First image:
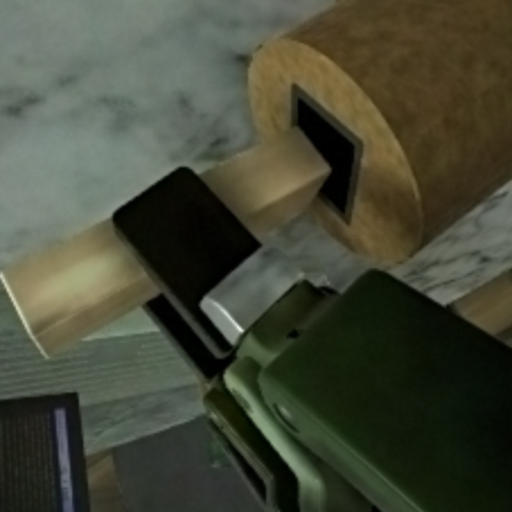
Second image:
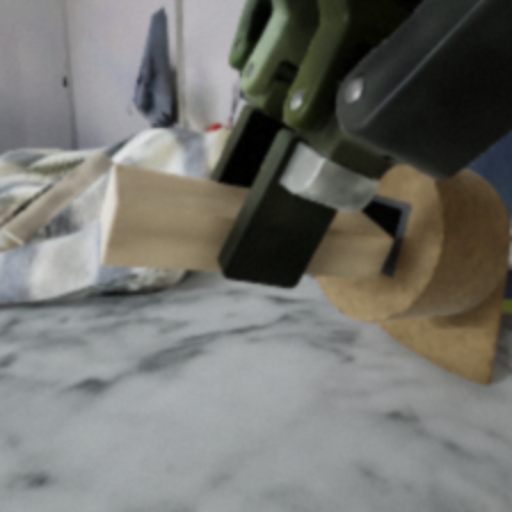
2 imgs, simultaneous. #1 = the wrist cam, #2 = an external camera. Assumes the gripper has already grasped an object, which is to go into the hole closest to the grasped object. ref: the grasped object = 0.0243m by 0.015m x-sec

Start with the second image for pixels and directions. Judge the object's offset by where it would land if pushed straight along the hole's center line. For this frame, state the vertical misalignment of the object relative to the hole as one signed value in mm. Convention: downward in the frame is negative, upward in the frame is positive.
-5 mm

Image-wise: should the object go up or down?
Up

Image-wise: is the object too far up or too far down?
Too far down

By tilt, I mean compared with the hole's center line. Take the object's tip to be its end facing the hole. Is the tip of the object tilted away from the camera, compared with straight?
No

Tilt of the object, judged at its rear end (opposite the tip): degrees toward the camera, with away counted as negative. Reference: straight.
-7°

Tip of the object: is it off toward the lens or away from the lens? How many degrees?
Toward the lens, 7°

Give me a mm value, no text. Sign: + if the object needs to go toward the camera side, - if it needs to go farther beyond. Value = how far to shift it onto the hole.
-5

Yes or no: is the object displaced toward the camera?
Yes

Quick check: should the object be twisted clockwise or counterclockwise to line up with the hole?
counterclockwise

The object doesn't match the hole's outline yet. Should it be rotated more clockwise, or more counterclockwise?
It should be rotated more counterclockwise.
